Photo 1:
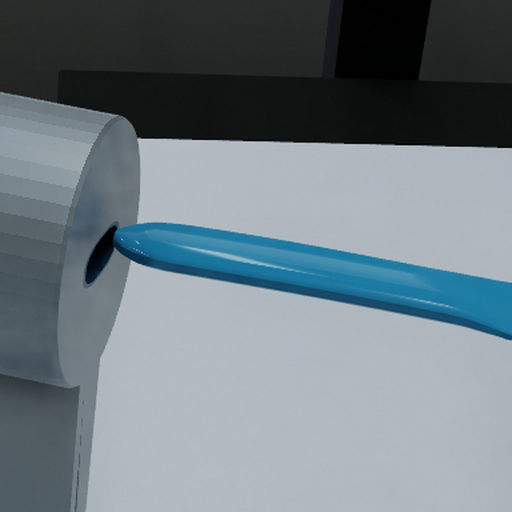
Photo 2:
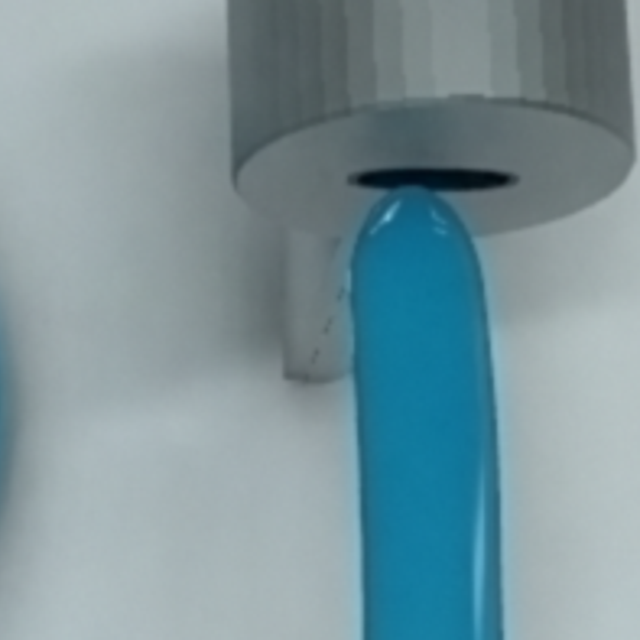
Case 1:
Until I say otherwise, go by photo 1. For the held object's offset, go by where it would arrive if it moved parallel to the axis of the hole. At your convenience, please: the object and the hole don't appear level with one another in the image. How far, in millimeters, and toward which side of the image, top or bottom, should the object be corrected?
Toward the bottom, 3 mm

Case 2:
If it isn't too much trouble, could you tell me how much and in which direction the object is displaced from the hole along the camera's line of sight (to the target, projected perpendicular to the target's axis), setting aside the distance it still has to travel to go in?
4 mm toward the camera

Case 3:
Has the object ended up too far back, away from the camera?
No
